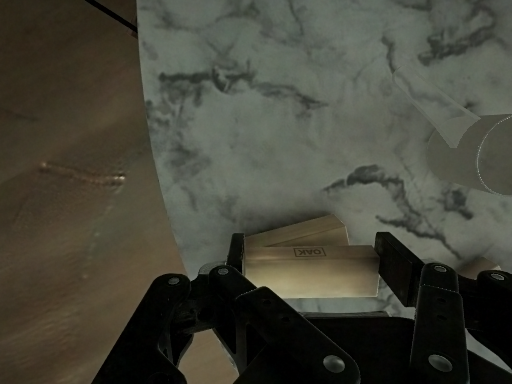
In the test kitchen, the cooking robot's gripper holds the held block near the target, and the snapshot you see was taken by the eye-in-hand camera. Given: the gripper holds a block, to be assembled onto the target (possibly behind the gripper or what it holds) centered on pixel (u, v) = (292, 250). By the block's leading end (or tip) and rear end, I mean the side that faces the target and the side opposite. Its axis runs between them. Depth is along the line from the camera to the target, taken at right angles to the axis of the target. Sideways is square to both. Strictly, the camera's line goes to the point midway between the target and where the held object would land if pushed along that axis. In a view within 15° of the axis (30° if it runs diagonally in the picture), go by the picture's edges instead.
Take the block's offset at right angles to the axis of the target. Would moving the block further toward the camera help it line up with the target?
Yes
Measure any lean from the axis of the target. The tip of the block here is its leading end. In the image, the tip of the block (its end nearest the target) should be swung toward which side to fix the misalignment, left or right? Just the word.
left
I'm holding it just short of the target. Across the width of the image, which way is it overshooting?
To the right.
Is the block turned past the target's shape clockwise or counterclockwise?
clockwise
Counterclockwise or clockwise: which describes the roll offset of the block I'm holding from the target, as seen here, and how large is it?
Clockwise, 13°.
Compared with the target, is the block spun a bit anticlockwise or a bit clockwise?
clockwise
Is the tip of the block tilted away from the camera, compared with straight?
No
